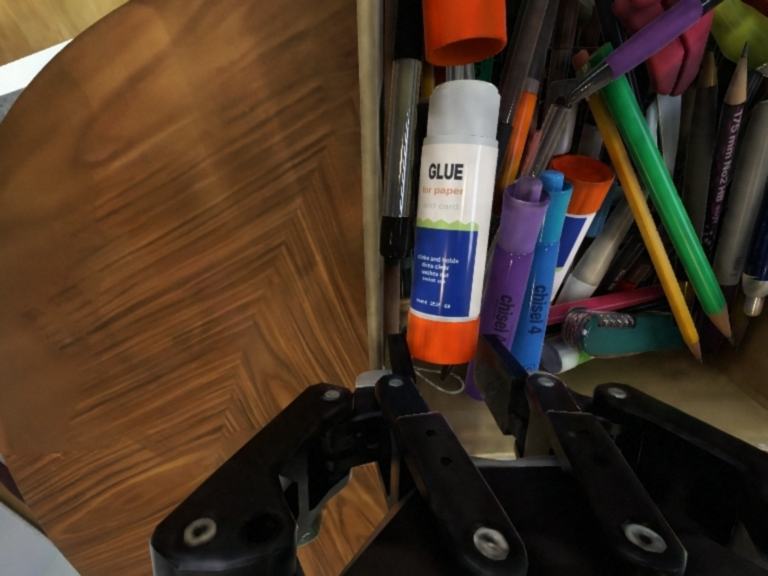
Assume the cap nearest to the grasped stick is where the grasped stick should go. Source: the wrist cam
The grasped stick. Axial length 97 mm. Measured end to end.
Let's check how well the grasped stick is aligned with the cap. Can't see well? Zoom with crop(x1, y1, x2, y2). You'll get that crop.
crop(310, 0, 700, 390)
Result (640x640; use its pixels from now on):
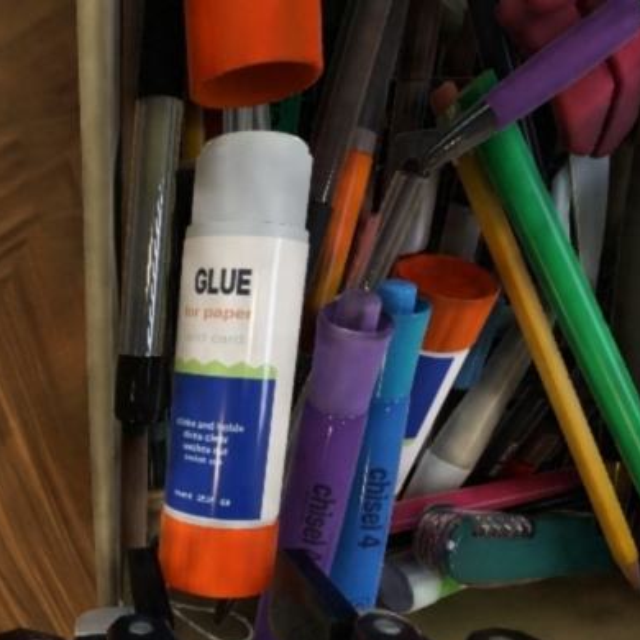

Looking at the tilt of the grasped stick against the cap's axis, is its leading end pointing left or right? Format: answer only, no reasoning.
right

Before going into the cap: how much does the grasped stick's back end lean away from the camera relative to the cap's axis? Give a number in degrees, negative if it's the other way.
-3

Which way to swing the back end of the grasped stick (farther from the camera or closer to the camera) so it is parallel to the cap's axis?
farther

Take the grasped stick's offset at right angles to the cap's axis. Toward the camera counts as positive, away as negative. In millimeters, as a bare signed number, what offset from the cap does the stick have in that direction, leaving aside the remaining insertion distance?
3.3

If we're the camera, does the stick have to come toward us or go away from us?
away from us

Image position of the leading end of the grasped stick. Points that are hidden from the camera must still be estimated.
(254, 145)

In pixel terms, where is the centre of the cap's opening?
(255, 86)

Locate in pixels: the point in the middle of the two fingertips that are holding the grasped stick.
(211, 583)

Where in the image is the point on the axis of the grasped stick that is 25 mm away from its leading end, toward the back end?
(245, 268)

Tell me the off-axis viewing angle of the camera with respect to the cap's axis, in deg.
73

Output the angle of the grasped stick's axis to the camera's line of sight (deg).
74

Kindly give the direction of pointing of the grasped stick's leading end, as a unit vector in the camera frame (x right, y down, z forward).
[0.05, -0.98, -0.17]

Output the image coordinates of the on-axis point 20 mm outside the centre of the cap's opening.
(261, 186)

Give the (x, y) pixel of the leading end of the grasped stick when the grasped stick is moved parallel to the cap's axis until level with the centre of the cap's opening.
(250, 81)
